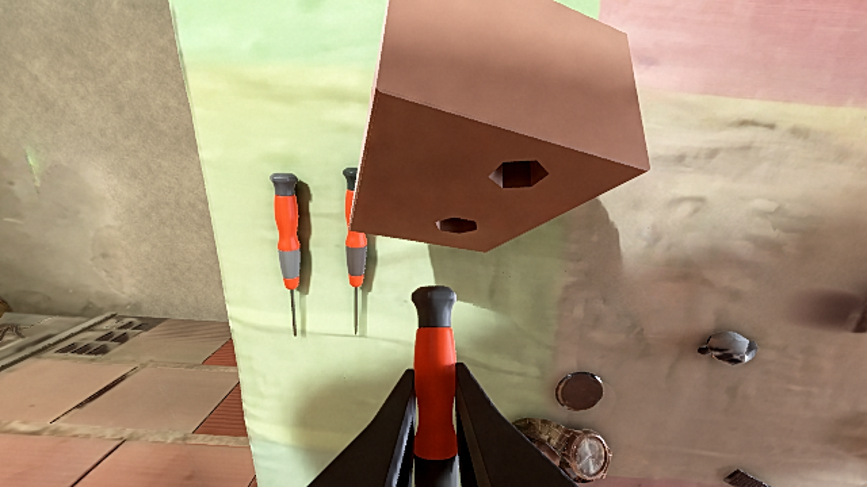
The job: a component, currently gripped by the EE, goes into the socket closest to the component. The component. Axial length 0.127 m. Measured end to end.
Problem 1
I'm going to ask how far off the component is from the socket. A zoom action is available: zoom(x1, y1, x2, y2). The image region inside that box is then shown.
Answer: zoom(320, 150, 650, 480)
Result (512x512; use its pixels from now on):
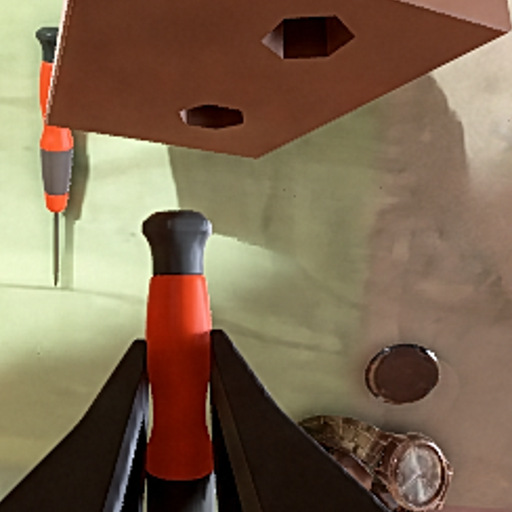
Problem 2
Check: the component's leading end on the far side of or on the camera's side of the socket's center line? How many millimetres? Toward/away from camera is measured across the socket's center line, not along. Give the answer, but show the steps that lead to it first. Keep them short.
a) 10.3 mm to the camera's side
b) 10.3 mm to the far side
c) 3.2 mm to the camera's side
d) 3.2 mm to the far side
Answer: Leading end at (177, 212), socket at (212, 117)
Gap along the axis ≈ 28.8 mm
Pushed straight in, it lands at (183, 102)
Its miss has a component of 14.2 px towards the camera
Scale that way ≈ 1.38 px/mm
Offset = 14.2 / 1.38 = 10.3 mm
So: a
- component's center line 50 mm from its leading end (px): (179, 449)
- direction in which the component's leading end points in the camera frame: [-0.01, -0.96, 0.29]
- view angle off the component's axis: 81°
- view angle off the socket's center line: 69°
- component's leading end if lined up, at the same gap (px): (207, 220)
